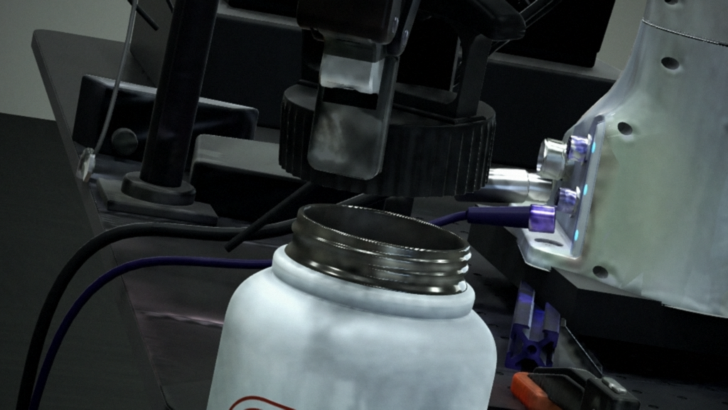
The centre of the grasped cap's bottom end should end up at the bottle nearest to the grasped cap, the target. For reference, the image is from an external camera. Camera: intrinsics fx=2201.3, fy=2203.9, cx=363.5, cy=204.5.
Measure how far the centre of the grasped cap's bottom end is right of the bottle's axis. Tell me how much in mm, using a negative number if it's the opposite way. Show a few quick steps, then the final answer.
Lower end at (383, 171), bottle at (384, 226)
Gap along the axis ≈ 17.8 mm
Pushed straight on, it lands at (372, 224)
Its miss has a component of 12.8 px left
Scale that way ≈ 3.07 px/mm
Offset = 12.8 / 3.07 = 4.2 mm
Final answer: -4.2

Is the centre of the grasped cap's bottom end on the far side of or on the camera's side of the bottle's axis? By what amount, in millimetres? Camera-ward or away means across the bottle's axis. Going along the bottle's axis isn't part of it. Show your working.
Lower end at (383, 171), bottle at (384, 226)
Gap along the axis ≈ 17.8 mm
Pushed straight on, it lands at (372, 224)
Its miss has a component of 0.9 px towards the camera
Scale that way ≈ 0.56 px/mm
Offset = 0.9 / 0.56 = 1.6 mm
Final answer: Camera's side, 1.6 mm

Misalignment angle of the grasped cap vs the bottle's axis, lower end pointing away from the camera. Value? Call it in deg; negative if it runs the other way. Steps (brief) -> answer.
If it were straight, the grasped cap would be seen about 81° from end-on
It's seen about 77° from end-on
Its back end leans 81 - 77 = 4° towards the camera, so its lower end points away from the camera
Final answer: +4
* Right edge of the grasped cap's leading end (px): (488, 182)
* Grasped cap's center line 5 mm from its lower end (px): (384, 156)
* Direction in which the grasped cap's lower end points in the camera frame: [-0.09, 0.97, 0.24]
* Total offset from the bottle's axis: 4.5 mm
